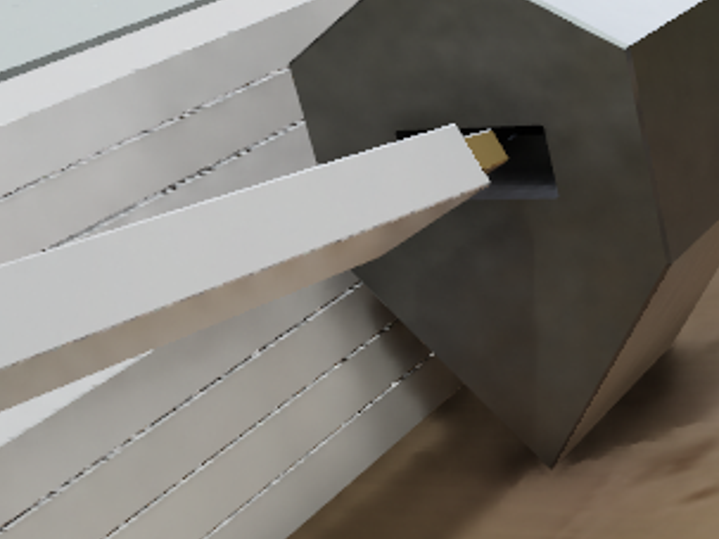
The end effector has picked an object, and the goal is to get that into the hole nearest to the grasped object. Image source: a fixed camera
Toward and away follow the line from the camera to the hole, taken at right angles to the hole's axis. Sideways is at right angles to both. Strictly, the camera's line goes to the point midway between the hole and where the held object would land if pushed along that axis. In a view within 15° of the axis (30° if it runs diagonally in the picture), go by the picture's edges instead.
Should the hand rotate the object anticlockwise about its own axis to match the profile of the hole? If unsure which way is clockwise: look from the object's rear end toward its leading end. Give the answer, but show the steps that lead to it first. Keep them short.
Across its leading end, its midline runs from (435, 166) to (453, 196)
Matched to the hole, that would run from (441, 164) to (447, 198)
So it's rolled about 27° anticlockwise
So: No

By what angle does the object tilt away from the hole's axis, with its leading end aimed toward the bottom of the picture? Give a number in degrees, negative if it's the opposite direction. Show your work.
Leading end at (444, 181)
50 mm back along its center line: (182, 276)
If it were straight, that would be at (209, 332)
The difference has a component of 61.5 px toward the top of the picture
At about 9.25 px/mm, that's 61.5 / 9.25 = 6.6 mm
Its rear end leans asin(6.6 / 50) = 8° that way, so its leading end points toward the bottom of the picture
So: 8

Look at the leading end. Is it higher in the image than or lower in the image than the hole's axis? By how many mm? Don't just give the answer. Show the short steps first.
Leading end at (444, 181), hole at (476, 164)
Gap along the axis ≈ 8.2 mm
Pushed straight in, it lands at (474, 162)
Its miss has a component of 2.6 px toward the top of the picture
Scale that way ≈ 7.17 px/mm
Offset = 2.6 / 7.17 = 0.4 mm
So: Higher, 0.4 mm

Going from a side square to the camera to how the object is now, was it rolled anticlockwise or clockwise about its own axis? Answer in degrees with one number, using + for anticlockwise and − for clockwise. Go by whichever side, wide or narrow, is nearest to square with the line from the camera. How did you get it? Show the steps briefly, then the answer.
Across its leading end, its midline runs from (435, 166) to (453, 196)
Square to the camera, that would run from (437, 165) to (451, 197)
So it's rolled about 11° anticlockwise
So: 11
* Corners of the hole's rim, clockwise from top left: (394, 130), (543, 125), (559, 198), (412, 201)
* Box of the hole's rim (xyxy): [394, 125, 559, 201]
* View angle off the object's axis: 37°
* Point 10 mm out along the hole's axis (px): (439, 187)
